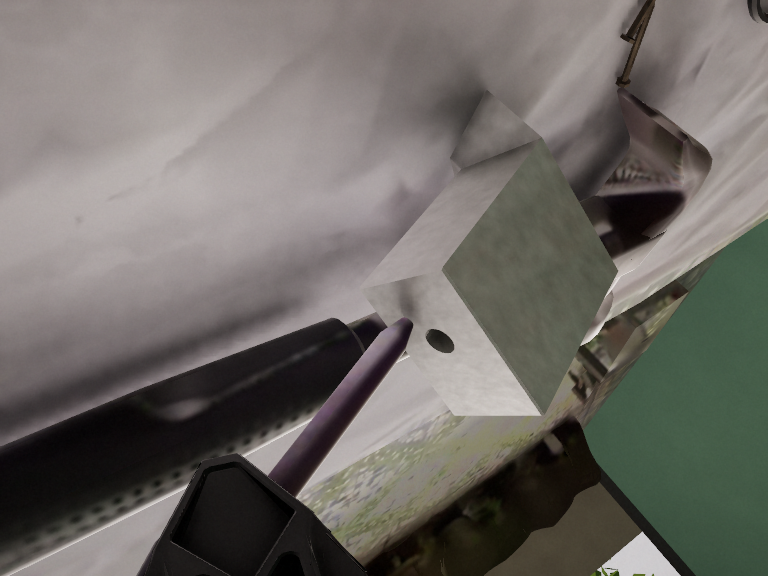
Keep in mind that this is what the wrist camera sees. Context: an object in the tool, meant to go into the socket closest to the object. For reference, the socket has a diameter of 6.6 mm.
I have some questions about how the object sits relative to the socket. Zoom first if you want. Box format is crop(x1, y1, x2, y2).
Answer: crop(300, 250, 490, 440)
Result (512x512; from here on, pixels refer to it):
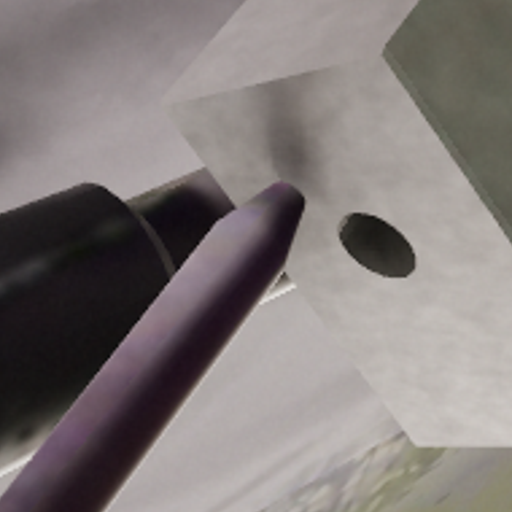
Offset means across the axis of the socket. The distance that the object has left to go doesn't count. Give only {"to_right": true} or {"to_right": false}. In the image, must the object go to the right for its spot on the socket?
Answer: {"to_right": true}
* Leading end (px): x=288, y=196
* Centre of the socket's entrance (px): x=376, y=245
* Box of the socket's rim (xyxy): [337, 212, 416, 278]
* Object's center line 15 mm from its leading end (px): x=179, y=339
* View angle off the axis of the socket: 56 degrees
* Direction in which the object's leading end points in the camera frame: [0.52, -0.63, 0.58]
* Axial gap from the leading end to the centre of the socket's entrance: 1.3 mm
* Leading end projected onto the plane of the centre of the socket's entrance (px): x=296, y=185
